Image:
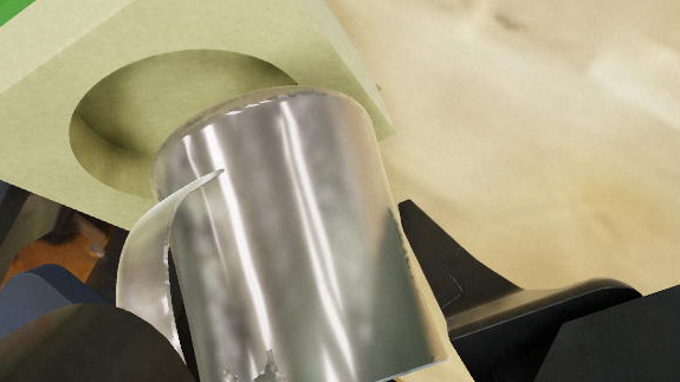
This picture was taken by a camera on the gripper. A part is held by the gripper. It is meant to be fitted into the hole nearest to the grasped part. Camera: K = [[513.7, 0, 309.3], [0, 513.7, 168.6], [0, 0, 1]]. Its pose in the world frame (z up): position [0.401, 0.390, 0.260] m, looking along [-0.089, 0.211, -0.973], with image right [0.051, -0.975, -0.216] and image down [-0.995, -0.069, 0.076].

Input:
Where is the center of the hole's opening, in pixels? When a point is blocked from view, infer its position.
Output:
(197, 137)

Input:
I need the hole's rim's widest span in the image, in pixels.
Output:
241 px

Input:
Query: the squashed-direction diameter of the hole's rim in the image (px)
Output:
149 px

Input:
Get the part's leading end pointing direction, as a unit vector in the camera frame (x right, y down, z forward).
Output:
[-0.29, -0.87, 0.40]

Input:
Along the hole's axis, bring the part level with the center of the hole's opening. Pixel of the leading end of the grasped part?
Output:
(257, 130)

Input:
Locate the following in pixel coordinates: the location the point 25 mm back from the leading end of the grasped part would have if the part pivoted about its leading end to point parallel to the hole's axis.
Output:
(274, 204)

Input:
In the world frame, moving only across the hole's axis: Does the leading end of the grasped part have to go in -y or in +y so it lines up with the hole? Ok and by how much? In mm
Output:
+y, 18.7 mm

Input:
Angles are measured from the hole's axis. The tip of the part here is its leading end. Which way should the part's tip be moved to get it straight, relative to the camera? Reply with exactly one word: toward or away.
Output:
away

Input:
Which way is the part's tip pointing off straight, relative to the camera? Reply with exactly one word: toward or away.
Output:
toward

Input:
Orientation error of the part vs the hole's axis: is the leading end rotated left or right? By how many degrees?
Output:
left, 3°

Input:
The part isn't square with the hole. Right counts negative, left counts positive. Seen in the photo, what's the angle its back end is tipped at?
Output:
-3°

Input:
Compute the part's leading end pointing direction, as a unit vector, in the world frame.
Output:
[0.82, 0.43, -0.39]

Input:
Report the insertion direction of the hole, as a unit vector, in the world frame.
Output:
[0.75, 0.40, -0.53]
